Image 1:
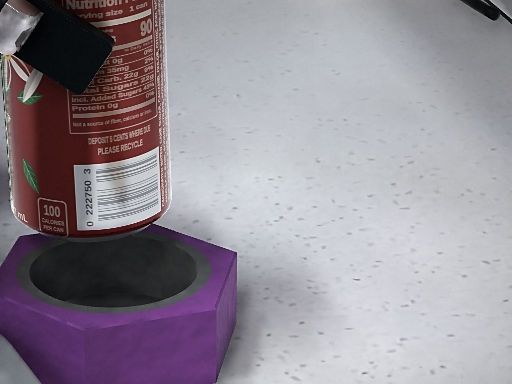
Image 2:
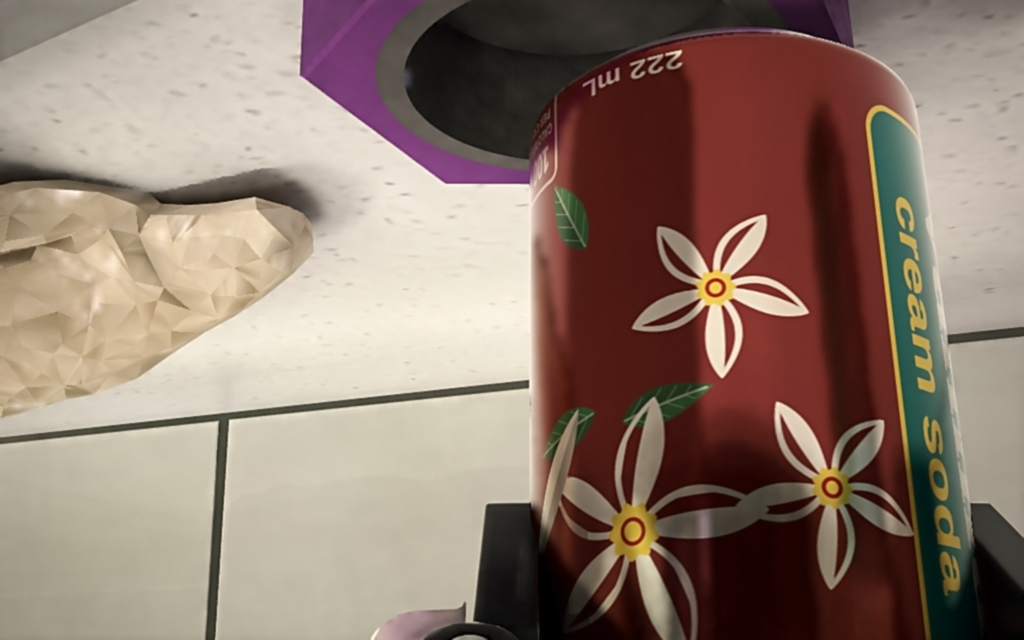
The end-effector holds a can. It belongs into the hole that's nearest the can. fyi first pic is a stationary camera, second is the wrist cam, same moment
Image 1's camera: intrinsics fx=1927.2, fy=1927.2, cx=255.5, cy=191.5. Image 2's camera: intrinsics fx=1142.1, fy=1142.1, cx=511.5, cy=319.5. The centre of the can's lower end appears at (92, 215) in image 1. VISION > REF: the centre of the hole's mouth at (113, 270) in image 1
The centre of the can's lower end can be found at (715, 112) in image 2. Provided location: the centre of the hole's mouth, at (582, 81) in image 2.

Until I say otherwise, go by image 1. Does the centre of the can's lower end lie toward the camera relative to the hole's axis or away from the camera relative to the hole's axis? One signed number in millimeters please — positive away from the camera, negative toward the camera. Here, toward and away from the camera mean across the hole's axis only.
20.9
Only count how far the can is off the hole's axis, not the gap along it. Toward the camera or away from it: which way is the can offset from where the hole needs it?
Away
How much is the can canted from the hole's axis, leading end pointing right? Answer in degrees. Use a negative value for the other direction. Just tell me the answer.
1.9
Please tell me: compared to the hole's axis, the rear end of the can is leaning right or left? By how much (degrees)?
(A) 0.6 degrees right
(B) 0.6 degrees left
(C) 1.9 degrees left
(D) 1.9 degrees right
C
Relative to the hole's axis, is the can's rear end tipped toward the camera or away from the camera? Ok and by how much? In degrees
1.0 degrees toward
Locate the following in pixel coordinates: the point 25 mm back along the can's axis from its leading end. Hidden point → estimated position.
(88, 151)
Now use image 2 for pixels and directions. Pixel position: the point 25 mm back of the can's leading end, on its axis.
(725, 262)
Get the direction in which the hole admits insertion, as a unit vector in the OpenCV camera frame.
[-0.02, -0.95, 0.32]
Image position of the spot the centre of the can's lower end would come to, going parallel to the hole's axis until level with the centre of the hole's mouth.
(710, 44)
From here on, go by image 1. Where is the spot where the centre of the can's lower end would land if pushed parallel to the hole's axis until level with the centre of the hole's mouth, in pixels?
(93, 245)
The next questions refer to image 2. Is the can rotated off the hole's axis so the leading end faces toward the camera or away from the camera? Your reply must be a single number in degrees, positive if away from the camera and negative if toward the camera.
1.8
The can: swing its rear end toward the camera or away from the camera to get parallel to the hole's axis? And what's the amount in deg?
1.8 degrees away
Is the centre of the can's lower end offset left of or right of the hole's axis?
right
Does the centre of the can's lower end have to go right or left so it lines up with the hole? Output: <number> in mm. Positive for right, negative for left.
-20.6
